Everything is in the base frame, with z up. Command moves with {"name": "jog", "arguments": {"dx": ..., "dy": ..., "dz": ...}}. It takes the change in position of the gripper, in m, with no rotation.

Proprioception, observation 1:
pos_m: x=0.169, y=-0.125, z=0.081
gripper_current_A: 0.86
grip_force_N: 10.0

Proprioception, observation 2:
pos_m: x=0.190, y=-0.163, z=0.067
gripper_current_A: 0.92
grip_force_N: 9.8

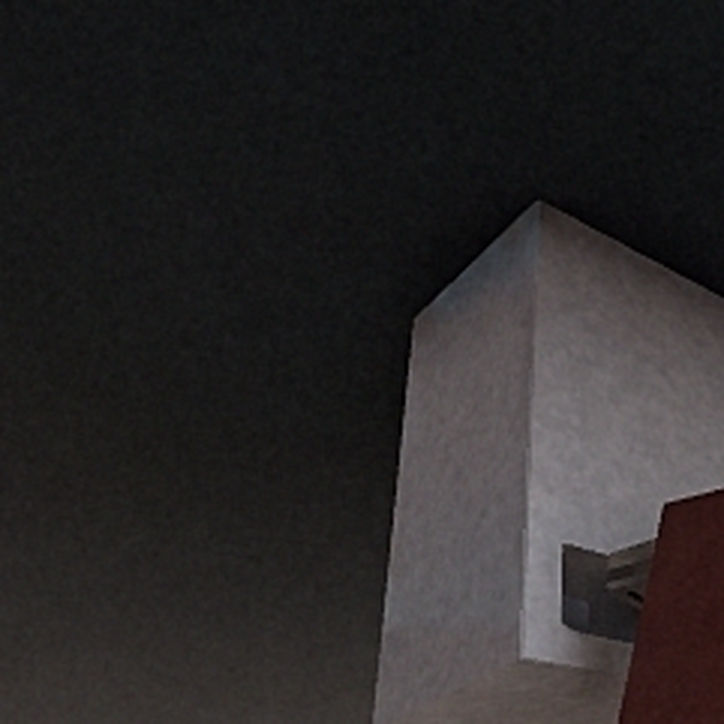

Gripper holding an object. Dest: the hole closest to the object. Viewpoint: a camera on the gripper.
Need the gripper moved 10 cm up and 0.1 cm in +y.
{"name": "jog", "arguments": {"dx": 0.000, "dy": 0.001, "dz": 0.100}}
